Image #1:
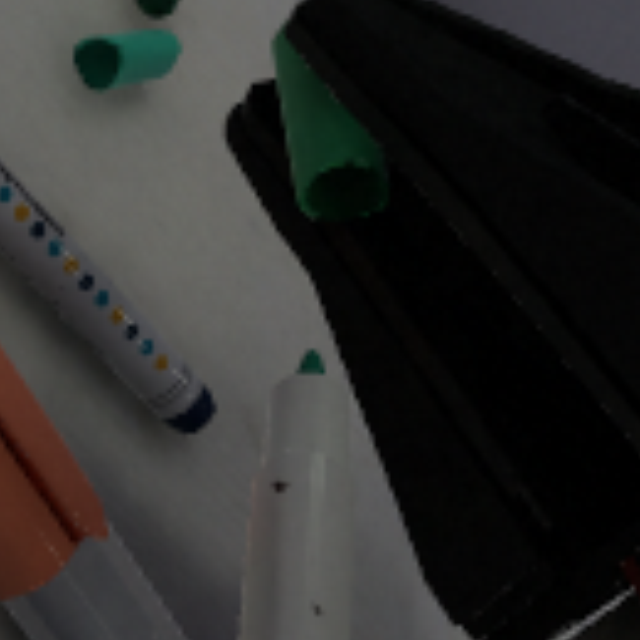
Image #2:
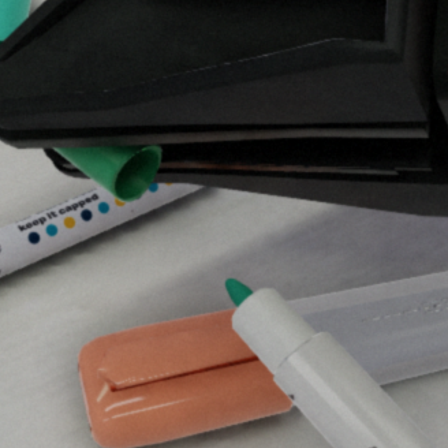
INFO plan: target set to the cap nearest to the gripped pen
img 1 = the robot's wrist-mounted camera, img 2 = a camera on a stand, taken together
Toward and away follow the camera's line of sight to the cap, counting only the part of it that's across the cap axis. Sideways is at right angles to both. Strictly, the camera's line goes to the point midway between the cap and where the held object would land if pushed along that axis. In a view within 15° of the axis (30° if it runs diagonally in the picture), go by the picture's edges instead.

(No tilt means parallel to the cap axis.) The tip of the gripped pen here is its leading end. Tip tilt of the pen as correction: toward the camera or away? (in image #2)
As correction, the tip should be tilted 5° away from the camera.

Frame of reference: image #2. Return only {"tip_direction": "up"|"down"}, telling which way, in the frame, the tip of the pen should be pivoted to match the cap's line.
{"tip_direction": "down"}

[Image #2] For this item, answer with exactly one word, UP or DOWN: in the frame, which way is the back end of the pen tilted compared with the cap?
DOWN

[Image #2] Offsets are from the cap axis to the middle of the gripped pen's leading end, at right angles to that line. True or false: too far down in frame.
True

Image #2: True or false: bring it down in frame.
False

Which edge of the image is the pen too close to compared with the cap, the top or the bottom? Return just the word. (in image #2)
bottom

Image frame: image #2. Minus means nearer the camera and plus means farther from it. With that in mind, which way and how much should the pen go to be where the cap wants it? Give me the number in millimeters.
-6.0 mm
